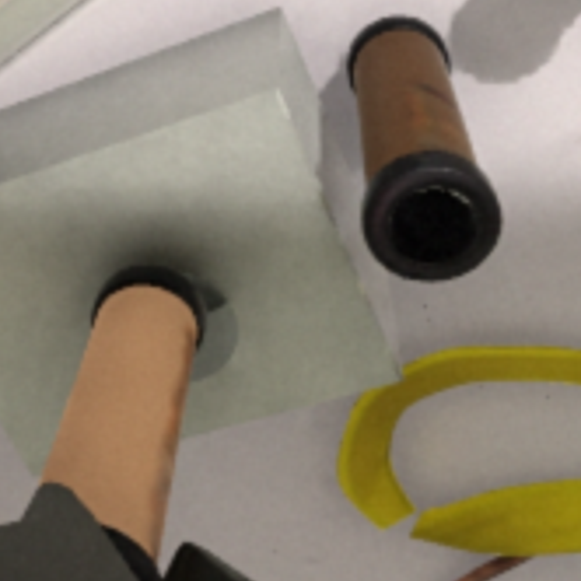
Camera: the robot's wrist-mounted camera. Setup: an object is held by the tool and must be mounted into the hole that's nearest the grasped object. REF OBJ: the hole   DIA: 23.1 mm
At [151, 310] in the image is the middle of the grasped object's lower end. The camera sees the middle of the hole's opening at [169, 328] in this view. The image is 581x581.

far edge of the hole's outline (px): [158, 382]
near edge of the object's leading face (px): [160, 263]
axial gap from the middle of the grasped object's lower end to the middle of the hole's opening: 0.4 mm
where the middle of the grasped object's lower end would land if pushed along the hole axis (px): [151, 308]
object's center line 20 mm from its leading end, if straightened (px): [131, 397]
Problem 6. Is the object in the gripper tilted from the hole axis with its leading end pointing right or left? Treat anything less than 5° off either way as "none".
none
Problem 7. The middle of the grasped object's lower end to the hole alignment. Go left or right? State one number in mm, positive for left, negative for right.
-3.7
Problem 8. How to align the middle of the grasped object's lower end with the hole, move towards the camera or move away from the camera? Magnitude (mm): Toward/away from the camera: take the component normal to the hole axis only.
away, 3.3 mm
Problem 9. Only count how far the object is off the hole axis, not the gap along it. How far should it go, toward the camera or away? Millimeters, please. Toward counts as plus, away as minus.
-3.3 mm
